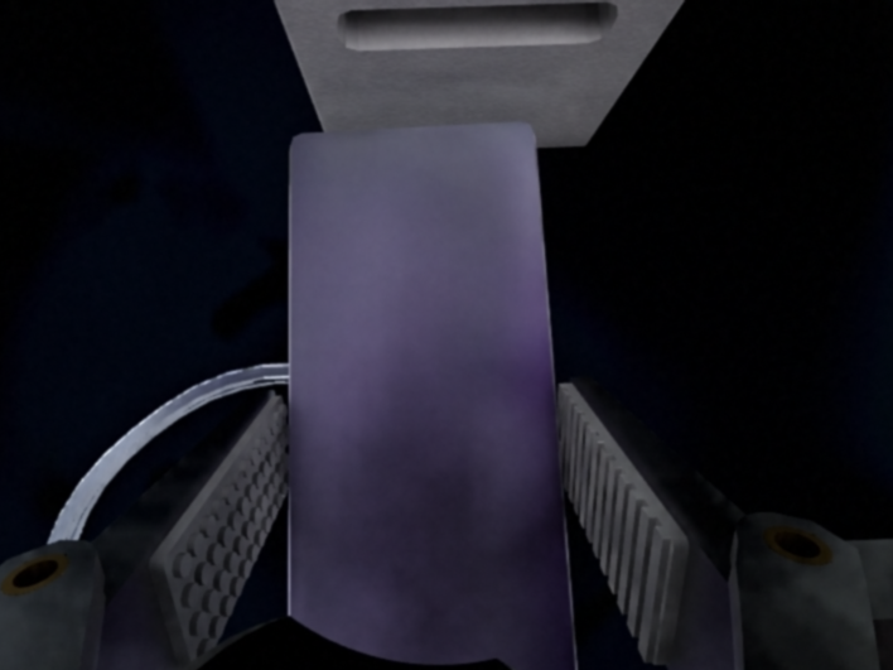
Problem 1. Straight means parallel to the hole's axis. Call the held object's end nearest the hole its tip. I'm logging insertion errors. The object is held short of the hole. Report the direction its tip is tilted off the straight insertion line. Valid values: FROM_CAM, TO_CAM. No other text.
FROM_CAM
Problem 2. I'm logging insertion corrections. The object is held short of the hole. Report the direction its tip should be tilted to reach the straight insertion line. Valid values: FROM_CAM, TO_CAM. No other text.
TO_CAM
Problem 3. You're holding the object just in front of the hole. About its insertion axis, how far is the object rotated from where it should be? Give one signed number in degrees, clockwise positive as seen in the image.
-2°
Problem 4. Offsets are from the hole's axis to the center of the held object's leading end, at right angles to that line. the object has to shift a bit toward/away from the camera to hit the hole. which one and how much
toward, 15.0 mm
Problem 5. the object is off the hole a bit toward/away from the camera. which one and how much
away, 15.0 mm
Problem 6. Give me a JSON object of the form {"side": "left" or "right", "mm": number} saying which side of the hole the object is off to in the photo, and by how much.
{"side": "left", "mm": 16.9}
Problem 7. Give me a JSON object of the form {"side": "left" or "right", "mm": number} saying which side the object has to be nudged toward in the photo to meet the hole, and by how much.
{"side": "right", "mm": 16.9}
